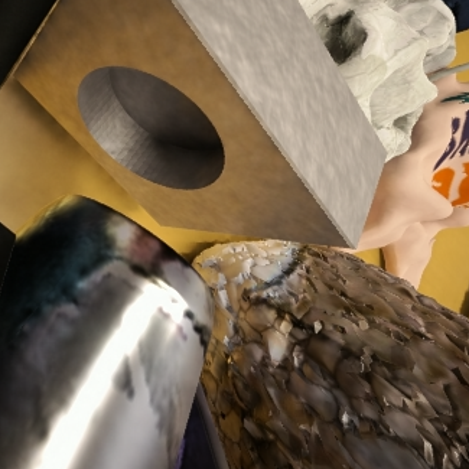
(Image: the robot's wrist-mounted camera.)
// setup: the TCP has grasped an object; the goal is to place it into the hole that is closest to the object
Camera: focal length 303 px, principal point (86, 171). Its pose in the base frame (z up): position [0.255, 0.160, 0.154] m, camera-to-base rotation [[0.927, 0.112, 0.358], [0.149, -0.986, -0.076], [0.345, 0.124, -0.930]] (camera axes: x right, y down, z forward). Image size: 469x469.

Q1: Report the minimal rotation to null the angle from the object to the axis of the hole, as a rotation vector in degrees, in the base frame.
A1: [-1, 1, 0]
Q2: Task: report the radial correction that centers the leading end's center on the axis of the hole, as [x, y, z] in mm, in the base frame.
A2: [-11.7, 3.2, -19.5]
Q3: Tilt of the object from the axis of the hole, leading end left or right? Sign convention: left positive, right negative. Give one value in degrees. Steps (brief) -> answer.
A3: Leading end at (131, 247)
50 mm back along its center line: (32, 397)
If it were straight, that would be at (33, 399)
The difference has a component of 1.2 px left
At about 3.82 px/mm, that's 1.2 / 3.82 = 0.3 mm
Its tail end leans asin(0.3 / 50) = 0° that way
So: 0
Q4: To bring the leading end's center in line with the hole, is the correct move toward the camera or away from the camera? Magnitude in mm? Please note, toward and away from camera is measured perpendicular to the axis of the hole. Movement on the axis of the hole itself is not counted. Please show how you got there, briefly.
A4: Leading end at (131, 247), hole at (142, 136)
Gap along the axis ≈ 45.0 mm
Pushed straight in, it lands at (194, 150)
Its miss has a component of 16.2 px toward the camera
Scale that way ≈ 1.41 px/mm
Offset = 16.2 / 1.41 = 11.5 mm
So: 11.5 mm away
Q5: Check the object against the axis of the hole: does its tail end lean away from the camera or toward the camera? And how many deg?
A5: 1° away
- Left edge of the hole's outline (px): (77, 93)
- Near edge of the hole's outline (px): (169, 83)
